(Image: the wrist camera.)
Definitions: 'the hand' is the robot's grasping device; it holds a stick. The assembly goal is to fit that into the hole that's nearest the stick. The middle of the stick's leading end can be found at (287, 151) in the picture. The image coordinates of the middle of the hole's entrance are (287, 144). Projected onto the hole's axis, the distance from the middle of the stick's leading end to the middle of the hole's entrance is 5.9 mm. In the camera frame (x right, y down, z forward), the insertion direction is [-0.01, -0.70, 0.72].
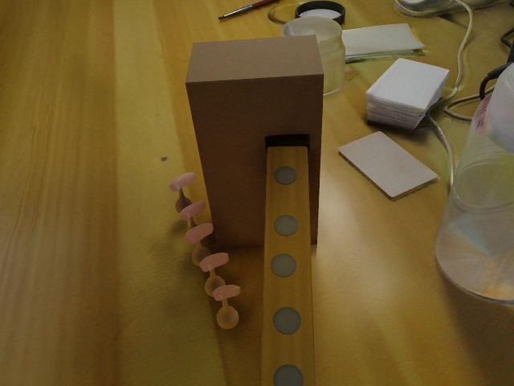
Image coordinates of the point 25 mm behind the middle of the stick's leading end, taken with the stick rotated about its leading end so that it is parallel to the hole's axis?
(290, 189)
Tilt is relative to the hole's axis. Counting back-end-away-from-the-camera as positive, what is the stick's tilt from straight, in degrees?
10 degrees
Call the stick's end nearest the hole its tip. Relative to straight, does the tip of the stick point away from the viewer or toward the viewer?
toward
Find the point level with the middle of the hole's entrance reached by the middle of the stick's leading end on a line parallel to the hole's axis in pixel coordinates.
(286, 143)
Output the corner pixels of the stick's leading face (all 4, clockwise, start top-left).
(267, 145), (307, 145), (306, 156), (267, 157)
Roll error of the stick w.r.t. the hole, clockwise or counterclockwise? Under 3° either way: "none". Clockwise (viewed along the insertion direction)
none
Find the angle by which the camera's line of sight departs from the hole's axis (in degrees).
38°
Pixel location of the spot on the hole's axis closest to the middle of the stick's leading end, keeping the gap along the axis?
(288, 152)
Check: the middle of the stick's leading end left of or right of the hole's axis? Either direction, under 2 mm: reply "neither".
neither
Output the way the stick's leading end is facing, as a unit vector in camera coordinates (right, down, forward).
[0.04, -0.81, 0.58]
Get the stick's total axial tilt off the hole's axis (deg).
11°
